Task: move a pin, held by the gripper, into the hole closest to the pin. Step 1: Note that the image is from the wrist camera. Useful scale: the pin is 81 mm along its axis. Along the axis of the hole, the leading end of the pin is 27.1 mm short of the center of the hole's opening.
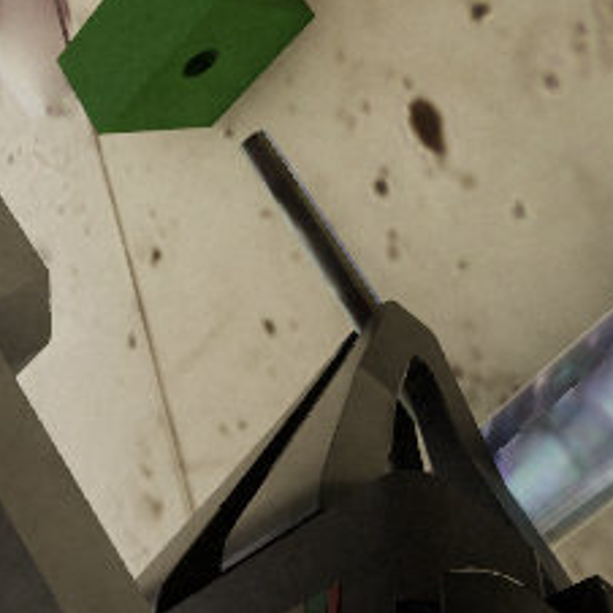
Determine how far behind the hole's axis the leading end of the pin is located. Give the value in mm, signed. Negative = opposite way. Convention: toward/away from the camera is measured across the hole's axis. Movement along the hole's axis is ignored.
0.5
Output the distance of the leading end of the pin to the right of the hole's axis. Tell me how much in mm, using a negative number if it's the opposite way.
0.3
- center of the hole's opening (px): (200, 63)
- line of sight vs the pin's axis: 72°
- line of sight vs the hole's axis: 64°
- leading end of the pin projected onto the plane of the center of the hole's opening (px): (202, 63)
